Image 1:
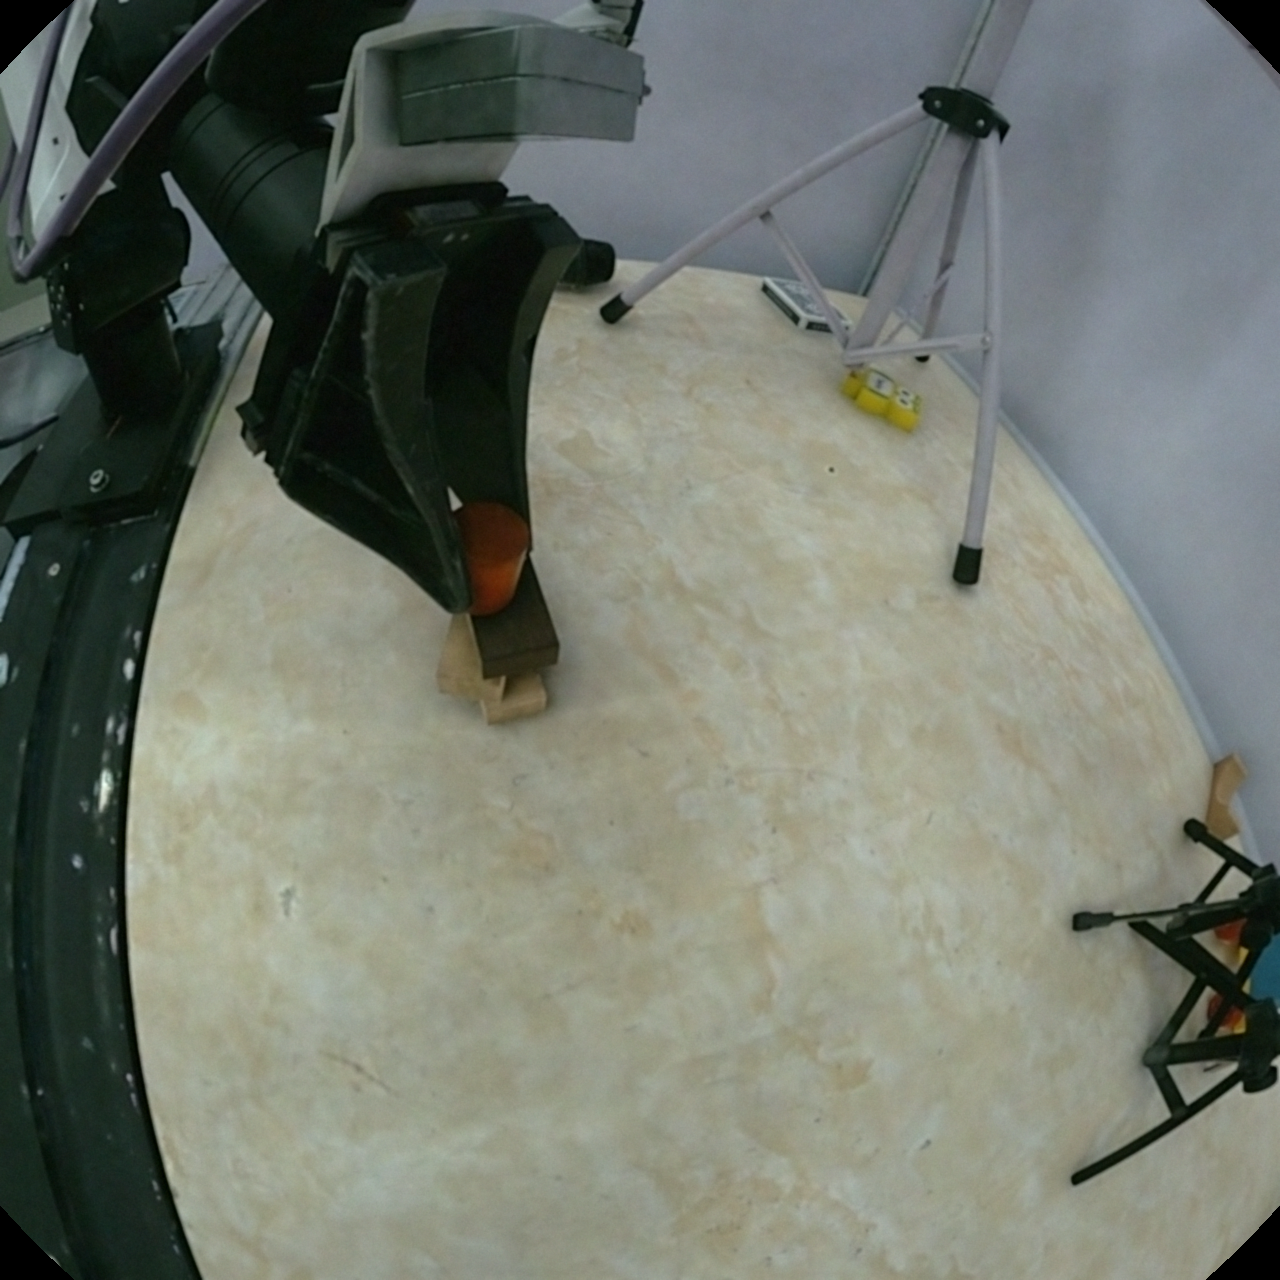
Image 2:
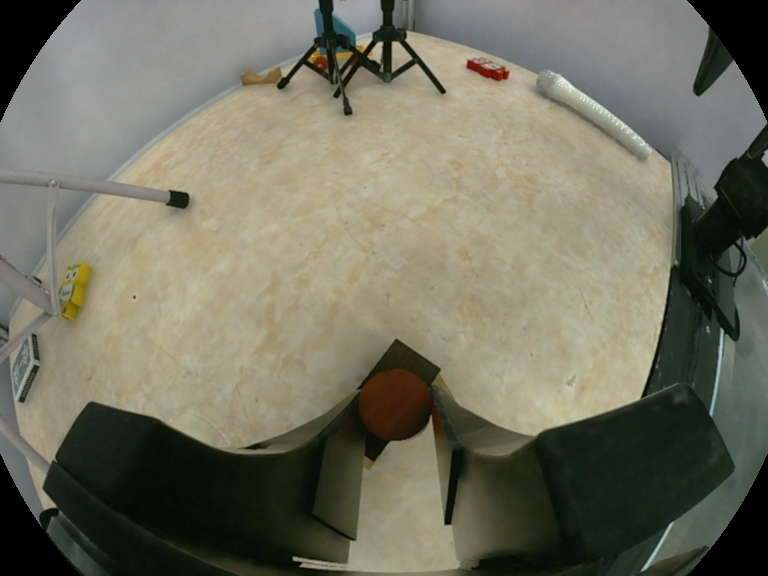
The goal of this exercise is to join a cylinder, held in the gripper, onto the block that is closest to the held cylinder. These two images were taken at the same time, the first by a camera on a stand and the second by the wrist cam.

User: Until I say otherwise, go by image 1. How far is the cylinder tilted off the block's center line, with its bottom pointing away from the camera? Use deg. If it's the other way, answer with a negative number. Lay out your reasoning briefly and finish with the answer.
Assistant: If it were straight, the cylinder would be seen about 38° from end-on
It's seen about 40° from end-on
Its top leans 40 - 38 = 2° away from the camera, so its bottom points toward the camera
Final answer: -2
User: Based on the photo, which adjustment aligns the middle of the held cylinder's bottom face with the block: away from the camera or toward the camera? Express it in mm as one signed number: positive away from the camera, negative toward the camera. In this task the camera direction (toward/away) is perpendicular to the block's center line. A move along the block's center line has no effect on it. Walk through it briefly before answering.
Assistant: Bottom at x=475, y=584, block at x=502, y=588
Gap along the axis ≈ 4.1 mm
Pushed straight on, it lands at x=476, y=590
Its miss has a component of 1.4 px toward the camera
Scale that way ≈ 2.07 px/mm
Offset = 1.4 / 2.07 = 0.7 mm
Final answer: +0.7
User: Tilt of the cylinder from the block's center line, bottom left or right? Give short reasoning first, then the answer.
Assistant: Bottom at x=475, y=584
20 mm back along its center line: x=483, y=548
If it were straight, that would be at x=474, y=549
The difference has a component of 8.9 px right
At about 2.81 px/mm, that's 8.9 / 2.81 = 3.2 mm
Its top leans asin(3.2 / 20) = 9° that way, so its bottom points left
Final answer: Left
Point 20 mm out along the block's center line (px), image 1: x=502, y=554
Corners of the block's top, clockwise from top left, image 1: x=451, y=538, x=521, y=526, x=561, y=645, x=480, y=662
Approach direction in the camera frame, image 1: [-0.19, 0.53, 0.82]
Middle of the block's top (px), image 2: x=385, y=399
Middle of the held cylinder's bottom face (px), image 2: x=400, y=412
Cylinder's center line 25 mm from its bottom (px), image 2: x=395, y=406
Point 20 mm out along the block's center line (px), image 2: x=385, y=396
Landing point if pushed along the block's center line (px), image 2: x=400, y=412
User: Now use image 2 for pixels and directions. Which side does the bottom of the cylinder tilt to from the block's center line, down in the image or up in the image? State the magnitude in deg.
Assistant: Down, 6°
